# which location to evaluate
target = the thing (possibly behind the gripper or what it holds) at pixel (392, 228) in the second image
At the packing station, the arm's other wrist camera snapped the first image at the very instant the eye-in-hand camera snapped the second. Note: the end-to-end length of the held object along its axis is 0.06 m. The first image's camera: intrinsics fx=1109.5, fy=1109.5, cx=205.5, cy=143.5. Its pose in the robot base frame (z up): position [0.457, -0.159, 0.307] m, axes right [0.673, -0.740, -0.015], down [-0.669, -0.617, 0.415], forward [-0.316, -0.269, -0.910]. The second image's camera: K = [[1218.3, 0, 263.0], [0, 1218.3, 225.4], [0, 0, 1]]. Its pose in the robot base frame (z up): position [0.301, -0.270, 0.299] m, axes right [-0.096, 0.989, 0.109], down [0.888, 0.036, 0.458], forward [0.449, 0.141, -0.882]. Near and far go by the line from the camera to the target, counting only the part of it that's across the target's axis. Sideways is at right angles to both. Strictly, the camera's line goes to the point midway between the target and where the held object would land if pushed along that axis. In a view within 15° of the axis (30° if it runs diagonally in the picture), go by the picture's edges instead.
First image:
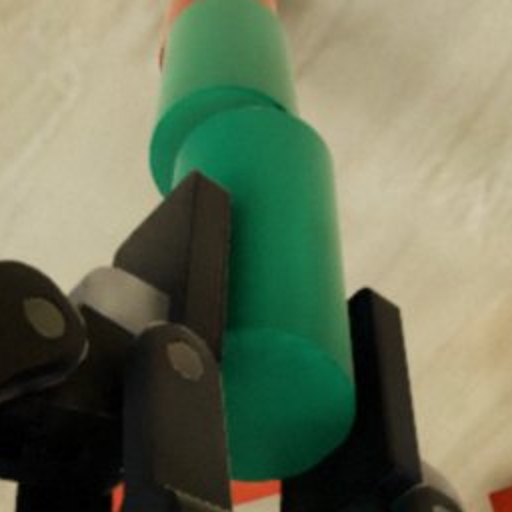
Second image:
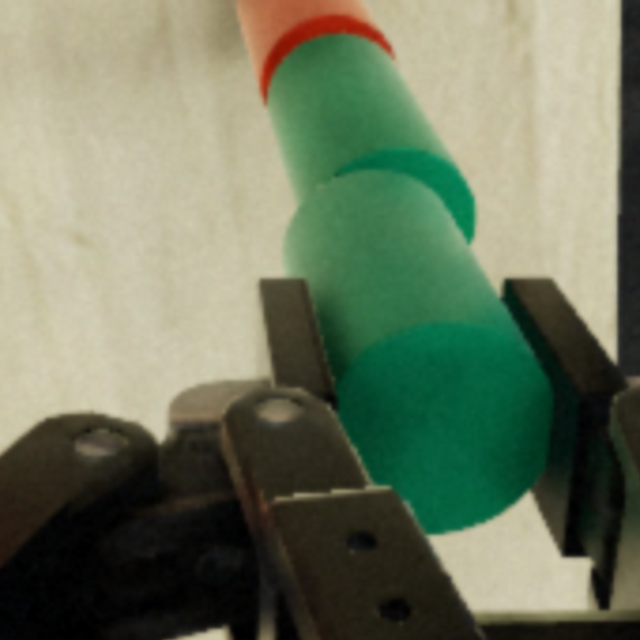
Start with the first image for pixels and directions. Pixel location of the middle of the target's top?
x=227, y=160
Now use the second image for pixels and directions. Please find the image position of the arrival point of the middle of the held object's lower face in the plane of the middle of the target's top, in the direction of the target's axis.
x=364, y=241
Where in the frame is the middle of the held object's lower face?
x=369, y=252
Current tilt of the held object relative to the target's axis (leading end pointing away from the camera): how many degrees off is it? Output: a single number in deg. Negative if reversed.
7.4
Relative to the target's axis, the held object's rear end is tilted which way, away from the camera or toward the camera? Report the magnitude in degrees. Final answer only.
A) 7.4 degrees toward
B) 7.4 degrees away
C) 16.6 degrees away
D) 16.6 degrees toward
A
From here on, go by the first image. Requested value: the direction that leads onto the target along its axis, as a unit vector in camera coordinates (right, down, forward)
[0.02, -0.42, 0.91]
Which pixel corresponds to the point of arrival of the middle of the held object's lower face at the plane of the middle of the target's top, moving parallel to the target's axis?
x=254, y=165
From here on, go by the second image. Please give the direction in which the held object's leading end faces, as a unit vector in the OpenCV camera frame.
[-0.06, -0.35, 0.93]
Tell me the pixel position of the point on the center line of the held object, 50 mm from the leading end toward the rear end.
x=424, y=396
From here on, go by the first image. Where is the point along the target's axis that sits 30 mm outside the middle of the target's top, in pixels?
x=227, y=239
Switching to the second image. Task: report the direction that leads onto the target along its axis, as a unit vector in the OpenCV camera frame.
[-0.11, -0.46, 0.88]
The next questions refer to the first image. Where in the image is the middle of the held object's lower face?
x=254, y=174
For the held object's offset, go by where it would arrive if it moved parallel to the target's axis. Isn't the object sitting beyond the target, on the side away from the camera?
Yes
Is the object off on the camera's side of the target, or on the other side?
the other side
